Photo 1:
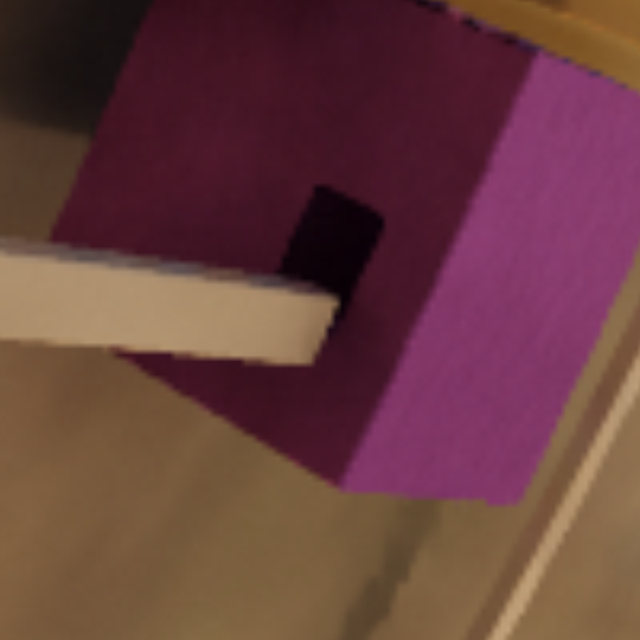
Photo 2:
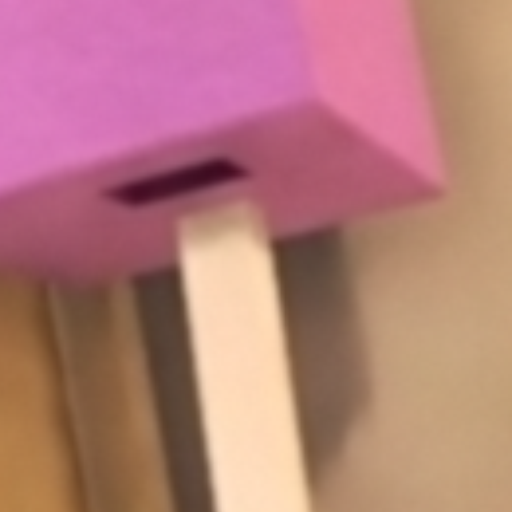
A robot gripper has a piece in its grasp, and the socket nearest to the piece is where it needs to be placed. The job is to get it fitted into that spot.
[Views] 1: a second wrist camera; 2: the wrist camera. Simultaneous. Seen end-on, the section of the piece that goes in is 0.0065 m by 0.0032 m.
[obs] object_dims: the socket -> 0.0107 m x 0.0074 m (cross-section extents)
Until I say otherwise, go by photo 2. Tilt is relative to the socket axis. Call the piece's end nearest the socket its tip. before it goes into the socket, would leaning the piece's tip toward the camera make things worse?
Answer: no

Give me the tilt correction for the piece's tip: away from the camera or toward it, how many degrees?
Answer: Toward the camera, 5°

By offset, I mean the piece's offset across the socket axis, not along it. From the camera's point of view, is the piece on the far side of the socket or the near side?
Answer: The near side

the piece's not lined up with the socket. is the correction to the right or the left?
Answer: to the left

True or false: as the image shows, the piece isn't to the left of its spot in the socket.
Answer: True
